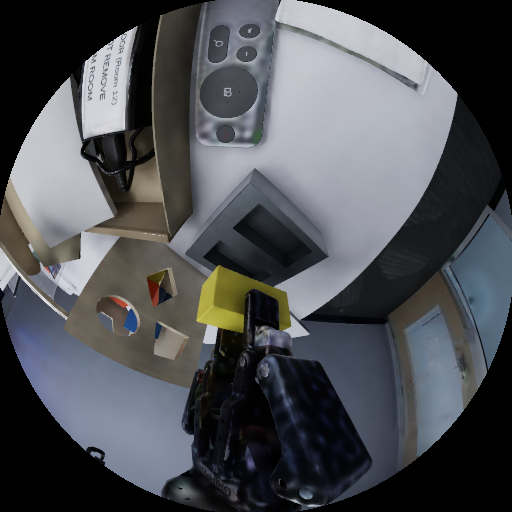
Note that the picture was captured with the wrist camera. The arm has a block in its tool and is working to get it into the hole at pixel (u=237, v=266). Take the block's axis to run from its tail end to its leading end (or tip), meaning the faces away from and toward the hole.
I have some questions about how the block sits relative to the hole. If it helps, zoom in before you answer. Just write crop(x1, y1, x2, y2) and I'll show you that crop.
crop(150, 170, 350, 370)
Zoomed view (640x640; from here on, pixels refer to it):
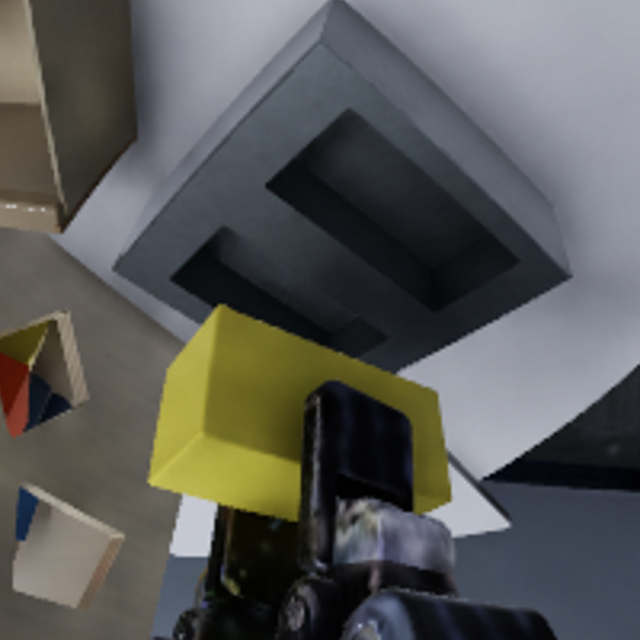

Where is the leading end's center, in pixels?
(305, 381)

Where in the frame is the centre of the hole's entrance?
(280, 309)

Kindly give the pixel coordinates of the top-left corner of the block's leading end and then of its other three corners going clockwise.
(219, 302), (439, 389), (368, 436), (166, 368)

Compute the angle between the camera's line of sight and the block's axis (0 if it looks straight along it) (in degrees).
56.8

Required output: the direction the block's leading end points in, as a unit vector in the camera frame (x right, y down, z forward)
[-0.02, -0.72, 0.69]

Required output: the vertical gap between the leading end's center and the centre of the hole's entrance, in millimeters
31.2

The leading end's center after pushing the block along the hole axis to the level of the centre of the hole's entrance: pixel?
(321, 284)

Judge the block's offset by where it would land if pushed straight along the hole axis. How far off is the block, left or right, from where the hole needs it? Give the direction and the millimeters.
9.8 mm right

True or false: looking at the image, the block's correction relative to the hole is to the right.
False

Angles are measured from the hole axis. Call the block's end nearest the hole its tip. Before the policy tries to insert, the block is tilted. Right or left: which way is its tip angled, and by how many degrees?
Left, 7.1 degrees

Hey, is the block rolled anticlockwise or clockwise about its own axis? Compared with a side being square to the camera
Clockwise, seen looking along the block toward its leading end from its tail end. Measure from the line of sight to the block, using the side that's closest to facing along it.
Clockwise

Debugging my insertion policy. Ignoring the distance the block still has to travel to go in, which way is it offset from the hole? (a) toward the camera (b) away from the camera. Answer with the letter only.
a

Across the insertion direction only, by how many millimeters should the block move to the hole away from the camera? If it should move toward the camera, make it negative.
+13.7 mm

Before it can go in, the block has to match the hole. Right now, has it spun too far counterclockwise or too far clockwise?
counterclockwise

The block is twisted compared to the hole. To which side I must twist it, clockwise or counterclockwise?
Clockwise

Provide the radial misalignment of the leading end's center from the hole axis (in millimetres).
16.9
